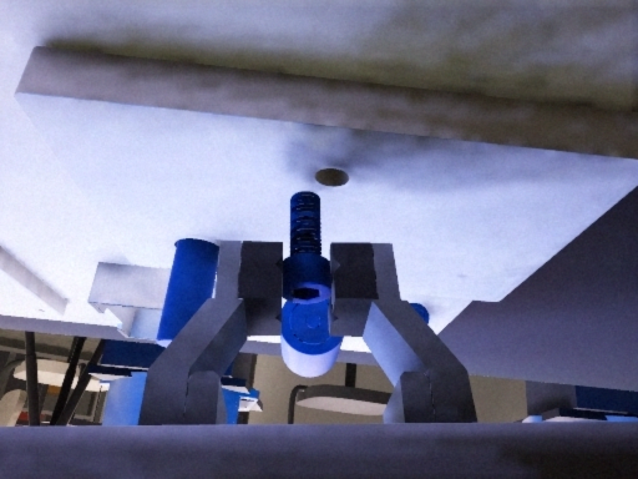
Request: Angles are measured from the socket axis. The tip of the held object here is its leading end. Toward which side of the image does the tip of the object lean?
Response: Left
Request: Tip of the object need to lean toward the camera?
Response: Yes
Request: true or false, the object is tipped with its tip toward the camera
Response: false
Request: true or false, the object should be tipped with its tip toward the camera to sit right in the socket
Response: true
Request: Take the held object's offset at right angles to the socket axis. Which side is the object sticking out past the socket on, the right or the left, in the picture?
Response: left
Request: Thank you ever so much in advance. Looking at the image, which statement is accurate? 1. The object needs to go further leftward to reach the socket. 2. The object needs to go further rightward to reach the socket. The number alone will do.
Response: 2
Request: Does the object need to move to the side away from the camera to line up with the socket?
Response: No
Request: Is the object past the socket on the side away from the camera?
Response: Yes
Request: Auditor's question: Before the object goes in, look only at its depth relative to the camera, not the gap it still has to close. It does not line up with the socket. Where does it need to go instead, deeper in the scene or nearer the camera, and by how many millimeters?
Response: Nearer the camera, 4 mm
